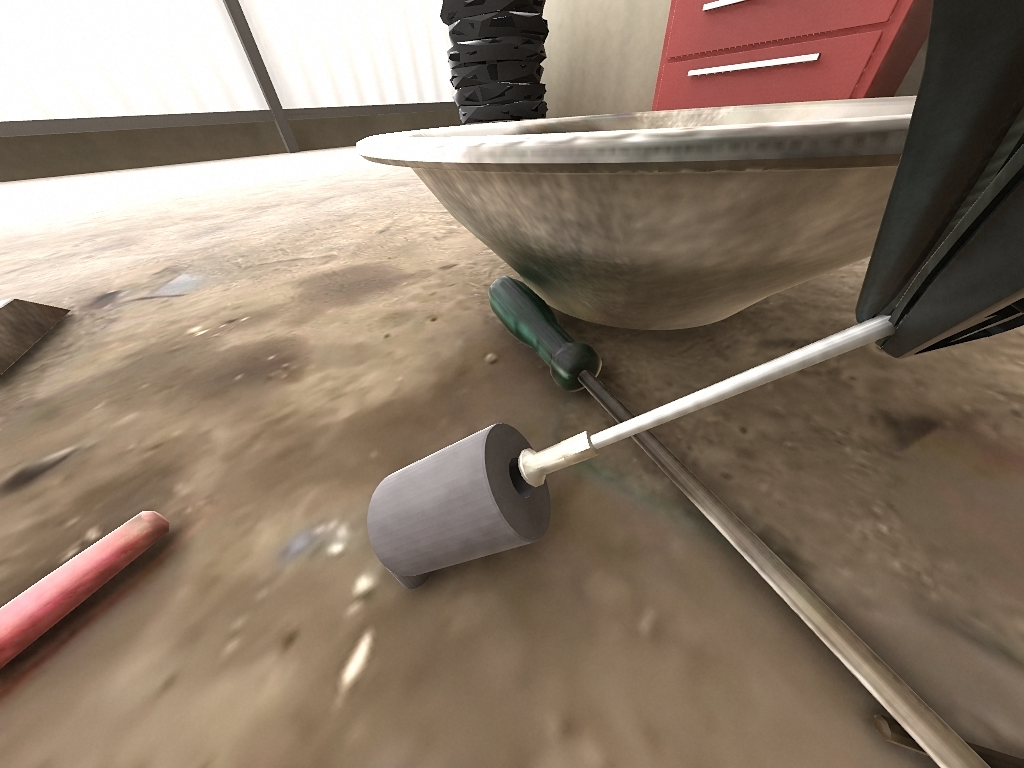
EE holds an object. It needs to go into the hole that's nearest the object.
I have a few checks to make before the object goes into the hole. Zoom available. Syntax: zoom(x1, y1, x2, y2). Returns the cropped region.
zoom(460, 330, 670, 540)
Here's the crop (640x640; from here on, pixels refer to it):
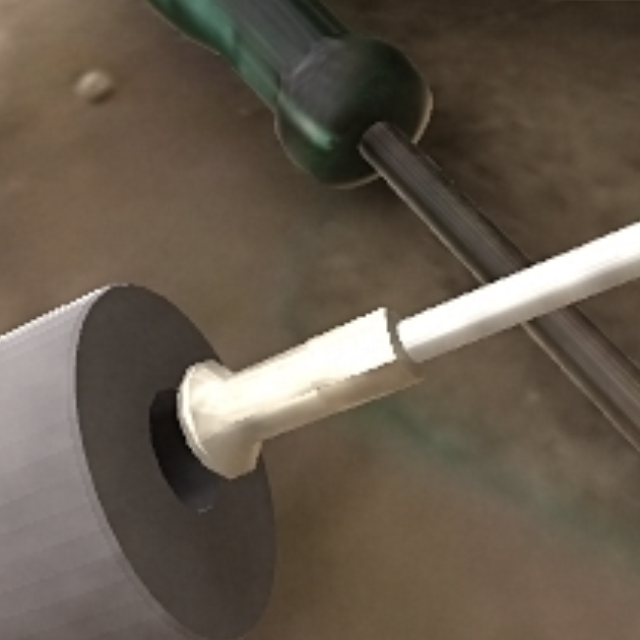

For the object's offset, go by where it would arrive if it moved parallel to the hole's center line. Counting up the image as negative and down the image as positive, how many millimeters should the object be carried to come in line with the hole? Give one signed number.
+1.2 mm

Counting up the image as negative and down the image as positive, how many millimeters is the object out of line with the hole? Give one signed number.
-1.2 mm

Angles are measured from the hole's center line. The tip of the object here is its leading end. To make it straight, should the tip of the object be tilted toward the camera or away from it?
The tip should be tilted 6° toward the camera.

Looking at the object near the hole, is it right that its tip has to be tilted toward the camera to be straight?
Yes

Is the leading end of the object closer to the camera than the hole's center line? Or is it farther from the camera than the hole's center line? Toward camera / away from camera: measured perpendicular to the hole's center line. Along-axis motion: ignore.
closer
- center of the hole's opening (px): [185, 448]
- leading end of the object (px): [201, 425]
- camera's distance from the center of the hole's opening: 8.2 cm
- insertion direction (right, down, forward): [-0.82, 0.43, 0.38]
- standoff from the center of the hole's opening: 4.1 mm
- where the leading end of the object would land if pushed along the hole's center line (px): [159, 442]
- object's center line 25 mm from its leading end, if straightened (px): [503, 307]
